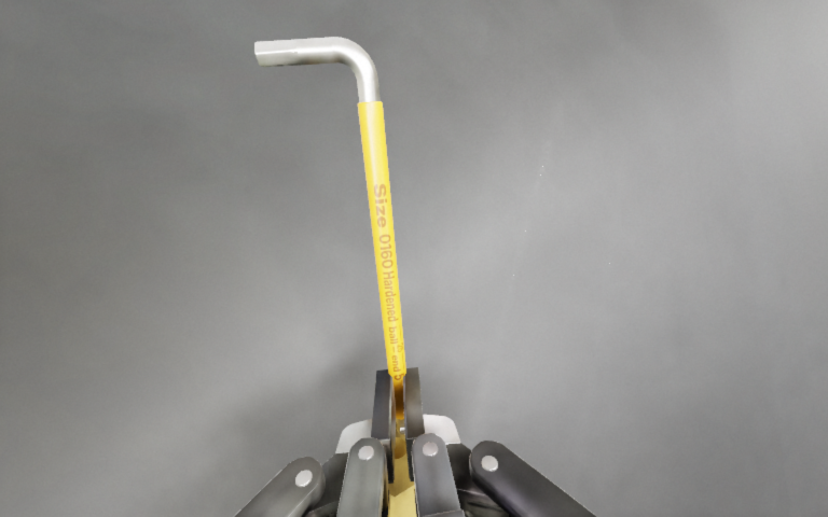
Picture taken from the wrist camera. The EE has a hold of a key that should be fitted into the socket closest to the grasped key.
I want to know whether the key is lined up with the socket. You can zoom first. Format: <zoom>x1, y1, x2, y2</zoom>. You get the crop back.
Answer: <zoom>360, 390, 470, 500</zoom>
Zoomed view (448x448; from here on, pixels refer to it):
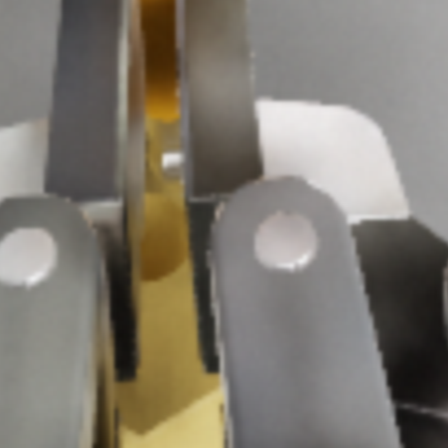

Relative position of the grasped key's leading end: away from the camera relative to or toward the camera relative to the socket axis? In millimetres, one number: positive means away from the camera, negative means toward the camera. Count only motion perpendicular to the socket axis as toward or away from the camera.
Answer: 7.9

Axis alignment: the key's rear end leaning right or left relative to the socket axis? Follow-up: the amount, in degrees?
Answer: 4.3 degrees left

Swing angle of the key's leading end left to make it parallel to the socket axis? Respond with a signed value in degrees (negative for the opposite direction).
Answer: 4.3

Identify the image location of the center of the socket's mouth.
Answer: (143, 236)

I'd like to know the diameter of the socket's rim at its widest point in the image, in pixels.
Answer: 100

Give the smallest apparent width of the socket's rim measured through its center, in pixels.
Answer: 88

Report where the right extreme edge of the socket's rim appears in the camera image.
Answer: (193, 234)

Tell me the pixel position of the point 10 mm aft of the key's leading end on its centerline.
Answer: (169, 103)

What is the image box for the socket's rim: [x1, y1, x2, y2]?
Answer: [93, 193, 193, 282]

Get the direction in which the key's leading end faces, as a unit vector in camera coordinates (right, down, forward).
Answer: [0.06, 0.92, 0.39]

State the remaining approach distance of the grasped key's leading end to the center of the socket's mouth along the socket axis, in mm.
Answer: 1.2 mm

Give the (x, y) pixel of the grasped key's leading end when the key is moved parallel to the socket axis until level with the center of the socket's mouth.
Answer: (176, 174)
